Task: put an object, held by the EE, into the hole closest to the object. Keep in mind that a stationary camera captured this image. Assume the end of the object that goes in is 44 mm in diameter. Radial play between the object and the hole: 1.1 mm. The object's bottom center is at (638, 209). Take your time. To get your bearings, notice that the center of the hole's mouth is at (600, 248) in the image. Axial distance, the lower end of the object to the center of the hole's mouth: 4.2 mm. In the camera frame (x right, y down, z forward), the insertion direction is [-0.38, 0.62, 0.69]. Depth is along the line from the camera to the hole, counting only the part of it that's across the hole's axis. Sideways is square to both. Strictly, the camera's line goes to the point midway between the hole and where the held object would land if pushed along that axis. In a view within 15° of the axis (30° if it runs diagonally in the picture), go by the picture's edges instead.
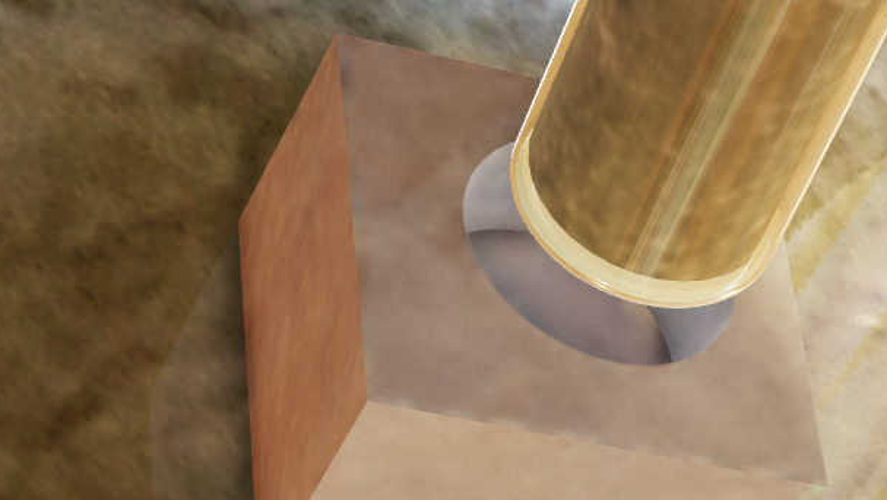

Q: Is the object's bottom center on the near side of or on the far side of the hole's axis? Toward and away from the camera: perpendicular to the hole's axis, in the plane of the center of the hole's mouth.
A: Far side

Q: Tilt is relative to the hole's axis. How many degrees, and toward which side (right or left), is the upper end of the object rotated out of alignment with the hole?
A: 5.2° to the left

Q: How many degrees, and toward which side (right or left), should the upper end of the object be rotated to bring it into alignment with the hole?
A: 5.2° to the right
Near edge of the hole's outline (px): (545, 333)
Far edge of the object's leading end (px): (686, 132)
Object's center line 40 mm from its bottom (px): (722, 32)
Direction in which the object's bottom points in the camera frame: [-0.29, 0.64, 0.71]
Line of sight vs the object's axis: 47.0°
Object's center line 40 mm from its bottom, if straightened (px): (746, 39)
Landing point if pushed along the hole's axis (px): (628, 226)
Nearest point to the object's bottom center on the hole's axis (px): (610, 231)
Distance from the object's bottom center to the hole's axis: 8.0 mm
